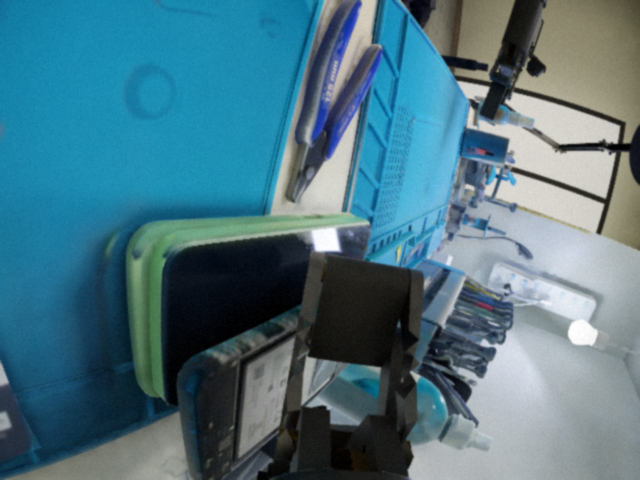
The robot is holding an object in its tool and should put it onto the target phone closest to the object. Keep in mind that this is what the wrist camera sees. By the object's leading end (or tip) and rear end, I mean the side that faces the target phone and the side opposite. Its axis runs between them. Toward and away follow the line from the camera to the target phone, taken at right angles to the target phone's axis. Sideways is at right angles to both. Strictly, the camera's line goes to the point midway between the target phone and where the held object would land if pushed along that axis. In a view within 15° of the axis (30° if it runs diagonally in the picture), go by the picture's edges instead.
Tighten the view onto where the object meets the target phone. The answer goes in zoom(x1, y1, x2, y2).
zoom(50, 110, 420, 480)
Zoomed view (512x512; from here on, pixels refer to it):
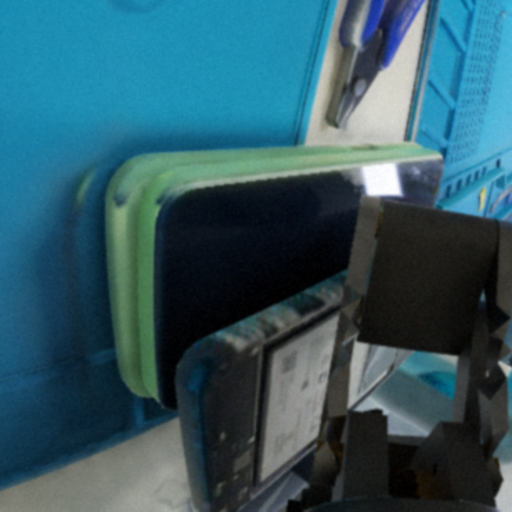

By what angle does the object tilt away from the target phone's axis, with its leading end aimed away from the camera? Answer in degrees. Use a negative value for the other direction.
-1

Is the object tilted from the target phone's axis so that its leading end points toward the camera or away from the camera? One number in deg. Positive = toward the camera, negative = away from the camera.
+1

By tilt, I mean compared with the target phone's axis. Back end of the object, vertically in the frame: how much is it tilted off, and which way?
2°, up

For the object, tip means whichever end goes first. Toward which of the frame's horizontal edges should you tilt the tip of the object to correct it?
Toward the top edge

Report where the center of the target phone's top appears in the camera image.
[343, 257]

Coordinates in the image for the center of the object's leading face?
[352, 337]

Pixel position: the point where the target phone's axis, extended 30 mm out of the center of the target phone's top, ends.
[408, 289]

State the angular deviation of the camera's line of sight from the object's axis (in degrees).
69°

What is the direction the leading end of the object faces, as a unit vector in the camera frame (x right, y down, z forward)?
[-0.84, -0.28, 0.45]

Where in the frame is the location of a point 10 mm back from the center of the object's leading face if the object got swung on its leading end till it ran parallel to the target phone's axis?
[373, 349]

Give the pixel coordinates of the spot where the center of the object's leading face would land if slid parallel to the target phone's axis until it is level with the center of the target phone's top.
[324, 320]
